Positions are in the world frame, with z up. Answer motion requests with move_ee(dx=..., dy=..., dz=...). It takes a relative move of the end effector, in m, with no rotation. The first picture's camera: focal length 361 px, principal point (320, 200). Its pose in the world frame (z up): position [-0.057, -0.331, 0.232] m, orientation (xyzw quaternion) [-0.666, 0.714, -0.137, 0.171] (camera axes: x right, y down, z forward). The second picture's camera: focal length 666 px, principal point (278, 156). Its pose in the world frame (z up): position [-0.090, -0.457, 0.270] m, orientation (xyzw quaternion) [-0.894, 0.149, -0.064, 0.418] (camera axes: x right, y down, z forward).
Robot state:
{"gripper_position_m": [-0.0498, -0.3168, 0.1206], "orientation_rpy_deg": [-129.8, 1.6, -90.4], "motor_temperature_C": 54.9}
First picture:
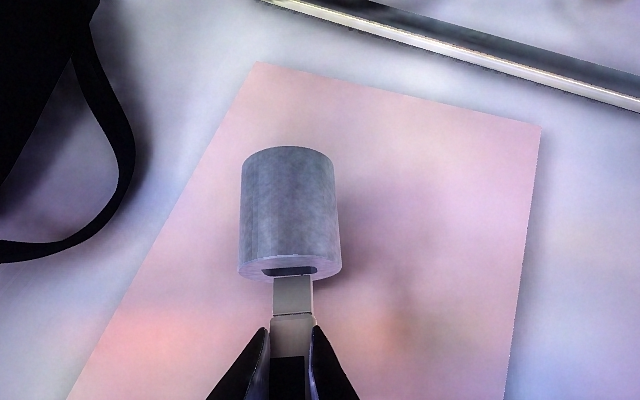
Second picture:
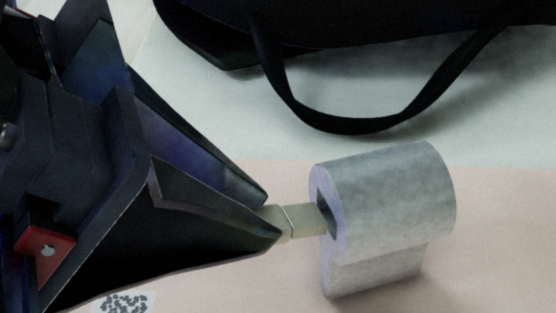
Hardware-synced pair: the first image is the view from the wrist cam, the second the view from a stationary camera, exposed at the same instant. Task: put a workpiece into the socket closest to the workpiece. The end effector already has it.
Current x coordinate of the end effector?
-0.0498
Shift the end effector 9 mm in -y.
move_ee(dx=0.0000, dy=-0.0090, dz=0.0000)
